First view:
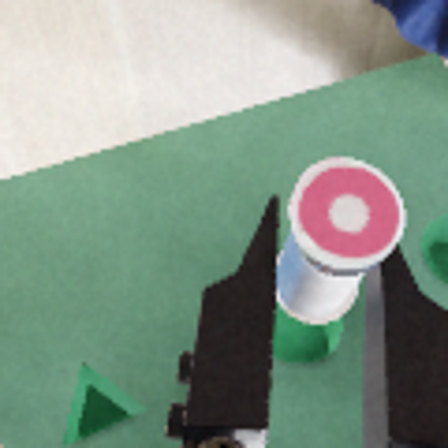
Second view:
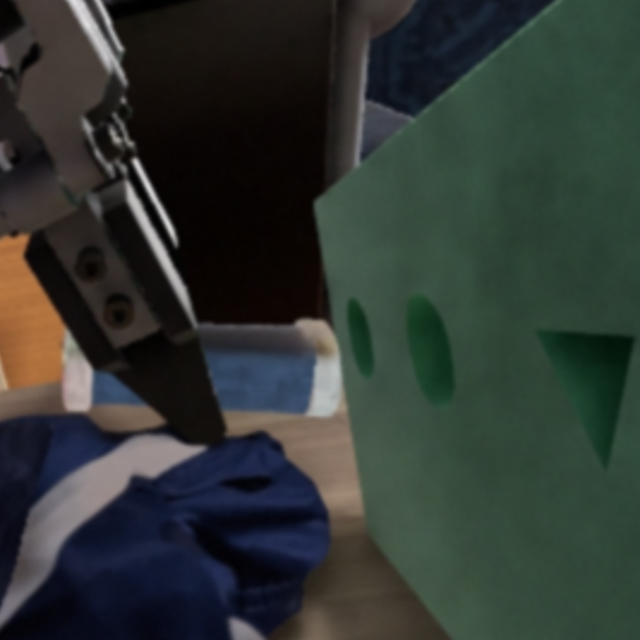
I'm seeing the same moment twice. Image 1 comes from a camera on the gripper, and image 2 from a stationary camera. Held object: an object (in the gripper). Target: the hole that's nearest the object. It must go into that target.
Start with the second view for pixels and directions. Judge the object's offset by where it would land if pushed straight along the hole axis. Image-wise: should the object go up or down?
Up
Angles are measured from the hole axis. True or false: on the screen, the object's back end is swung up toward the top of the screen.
True
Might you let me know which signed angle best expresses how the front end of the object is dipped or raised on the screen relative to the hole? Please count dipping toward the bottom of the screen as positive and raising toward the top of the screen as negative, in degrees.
+6°
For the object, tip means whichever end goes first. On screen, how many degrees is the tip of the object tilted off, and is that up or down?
6°, down
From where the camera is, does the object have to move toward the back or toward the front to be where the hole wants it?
front
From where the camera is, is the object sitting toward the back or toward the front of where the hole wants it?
back
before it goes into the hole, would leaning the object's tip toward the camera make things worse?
no
